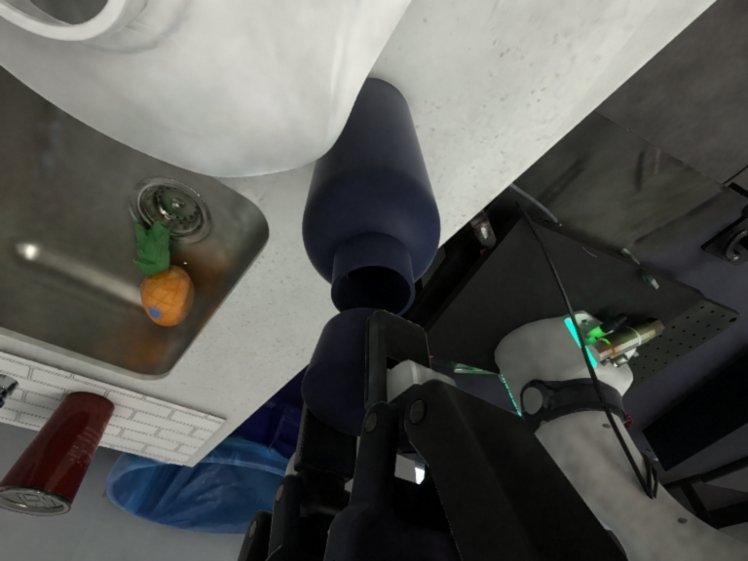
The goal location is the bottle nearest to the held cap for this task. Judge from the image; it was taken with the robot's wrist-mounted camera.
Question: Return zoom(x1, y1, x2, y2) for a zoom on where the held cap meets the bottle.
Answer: zoom(230, 230, 460, 460)
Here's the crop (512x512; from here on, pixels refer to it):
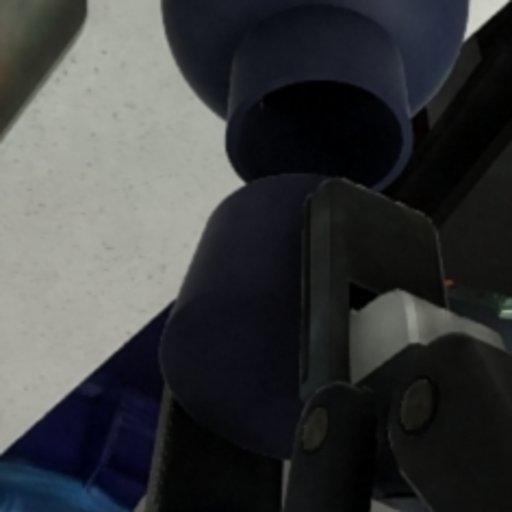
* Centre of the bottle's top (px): (319, 144)
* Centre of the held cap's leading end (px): (315, 261)
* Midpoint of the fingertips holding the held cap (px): (298, 275)
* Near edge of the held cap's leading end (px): (315, 171)
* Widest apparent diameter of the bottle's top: 187 px
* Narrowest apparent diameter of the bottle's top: 135 px
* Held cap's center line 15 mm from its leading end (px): (301, 324)
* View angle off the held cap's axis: 45°
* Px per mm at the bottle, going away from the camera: 3.7
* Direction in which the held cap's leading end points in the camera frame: [0.15, -0.56, 0.82]
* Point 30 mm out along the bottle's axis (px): (322, 268)
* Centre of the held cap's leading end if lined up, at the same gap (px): (321, 224)
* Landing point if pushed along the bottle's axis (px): (314, 182)
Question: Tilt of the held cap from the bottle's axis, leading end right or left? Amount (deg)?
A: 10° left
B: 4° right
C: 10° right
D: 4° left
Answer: C
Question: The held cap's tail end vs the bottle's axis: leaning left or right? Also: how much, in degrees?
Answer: 10° left
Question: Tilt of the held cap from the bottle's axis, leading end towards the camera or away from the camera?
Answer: Away
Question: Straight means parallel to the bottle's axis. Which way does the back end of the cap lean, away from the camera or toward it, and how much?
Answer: Toward the camera, 7 degrees.
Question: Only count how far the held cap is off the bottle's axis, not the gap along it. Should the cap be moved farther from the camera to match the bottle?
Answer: No
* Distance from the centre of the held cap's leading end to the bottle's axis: 10.4 mm
